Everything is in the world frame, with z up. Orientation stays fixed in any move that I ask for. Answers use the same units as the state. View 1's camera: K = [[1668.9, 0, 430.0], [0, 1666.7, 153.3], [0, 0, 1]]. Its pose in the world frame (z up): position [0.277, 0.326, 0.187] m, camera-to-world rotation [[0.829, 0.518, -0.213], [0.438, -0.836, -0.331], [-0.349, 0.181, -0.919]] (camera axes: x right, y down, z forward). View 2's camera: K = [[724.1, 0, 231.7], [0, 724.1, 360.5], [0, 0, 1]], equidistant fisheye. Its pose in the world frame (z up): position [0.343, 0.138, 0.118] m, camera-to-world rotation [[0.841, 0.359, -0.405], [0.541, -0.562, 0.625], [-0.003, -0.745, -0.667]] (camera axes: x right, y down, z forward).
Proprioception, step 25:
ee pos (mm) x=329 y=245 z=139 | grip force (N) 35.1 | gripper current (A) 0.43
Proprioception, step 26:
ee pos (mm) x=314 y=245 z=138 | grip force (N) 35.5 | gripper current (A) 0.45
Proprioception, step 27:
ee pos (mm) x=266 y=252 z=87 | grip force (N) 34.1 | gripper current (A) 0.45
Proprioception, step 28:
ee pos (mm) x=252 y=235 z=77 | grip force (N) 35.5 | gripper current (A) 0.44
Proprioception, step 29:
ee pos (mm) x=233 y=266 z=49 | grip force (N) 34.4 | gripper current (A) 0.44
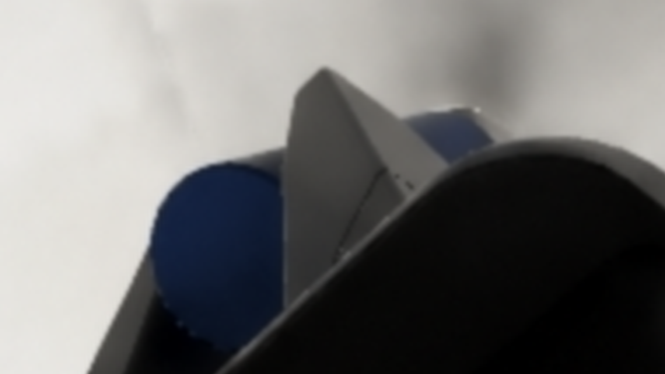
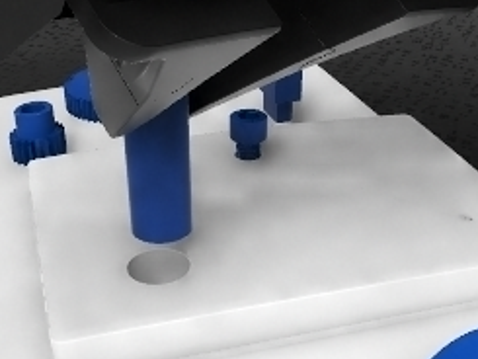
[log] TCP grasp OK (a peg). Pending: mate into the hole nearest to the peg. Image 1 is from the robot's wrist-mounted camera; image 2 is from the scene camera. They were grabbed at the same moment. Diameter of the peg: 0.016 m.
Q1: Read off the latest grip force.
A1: 34.4 N
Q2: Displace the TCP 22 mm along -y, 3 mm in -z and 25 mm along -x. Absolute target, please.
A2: x=208 y=244 z=46
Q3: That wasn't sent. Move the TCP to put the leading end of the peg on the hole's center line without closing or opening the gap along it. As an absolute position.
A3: x=233 y=264 z=49
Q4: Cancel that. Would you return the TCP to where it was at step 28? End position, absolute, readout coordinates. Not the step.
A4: x=252 y=235 z=77
